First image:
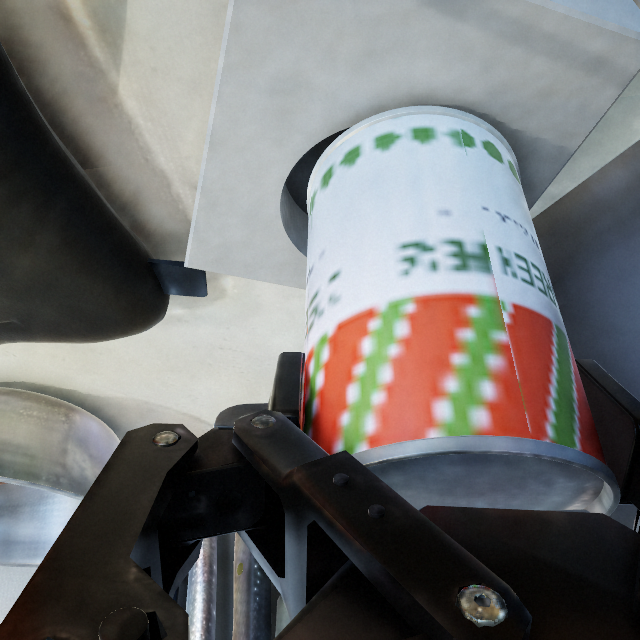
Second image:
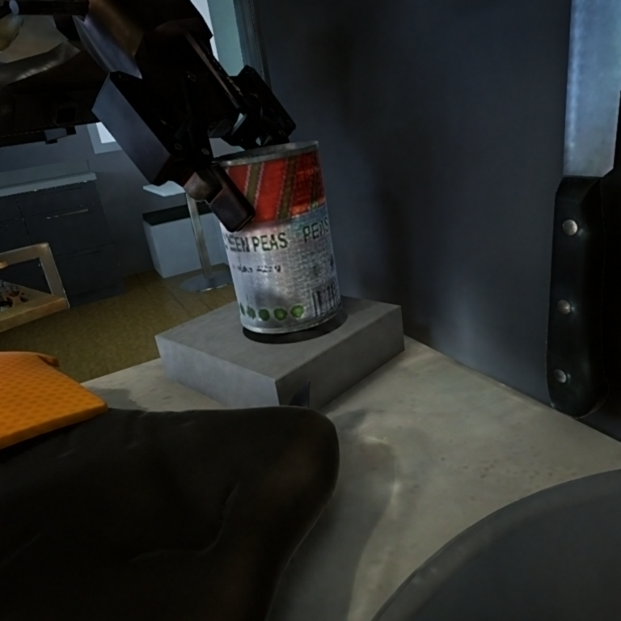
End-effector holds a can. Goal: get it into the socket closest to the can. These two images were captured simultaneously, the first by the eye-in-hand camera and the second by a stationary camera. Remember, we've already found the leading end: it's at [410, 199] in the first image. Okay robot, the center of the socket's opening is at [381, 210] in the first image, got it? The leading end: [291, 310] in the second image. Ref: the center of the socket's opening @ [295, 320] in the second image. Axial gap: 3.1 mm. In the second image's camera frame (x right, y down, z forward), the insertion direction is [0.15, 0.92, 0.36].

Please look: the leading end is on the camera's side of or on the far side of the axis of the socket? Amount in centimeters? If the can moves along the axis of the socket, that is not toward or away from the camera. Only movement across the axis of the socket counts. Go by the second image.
far side, 1.24 cm

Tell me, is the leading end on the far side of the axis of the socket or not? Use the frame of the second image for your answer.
yes

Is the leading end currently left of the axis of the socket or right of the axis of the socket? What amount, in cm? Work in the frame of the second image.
left, 0.14 cm

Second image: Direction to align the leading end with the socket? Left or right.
right

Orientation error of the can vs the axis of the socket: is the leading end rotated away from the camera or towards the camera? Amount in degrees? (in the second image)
away, 1 degree

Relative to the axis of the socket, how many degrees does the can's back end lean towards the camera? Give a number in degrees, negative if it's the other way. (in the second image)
1

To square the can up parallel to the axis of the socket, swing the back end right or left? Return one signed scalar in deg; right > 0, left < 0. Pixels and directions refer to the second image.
1
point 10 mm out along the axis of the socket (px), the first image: [383, 228]
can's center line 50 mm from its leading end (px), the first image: [424, 308]
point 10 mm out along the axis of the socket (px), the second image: [293, 307]
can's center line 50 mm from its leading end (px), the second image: [279, 245]
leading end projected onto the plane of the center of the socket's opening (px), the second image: [292, 314]
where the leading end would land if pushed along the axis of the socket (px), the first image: [409, 193]

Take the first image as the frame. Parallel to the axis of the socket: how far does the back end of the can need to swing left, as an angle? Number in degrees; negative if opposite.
-1
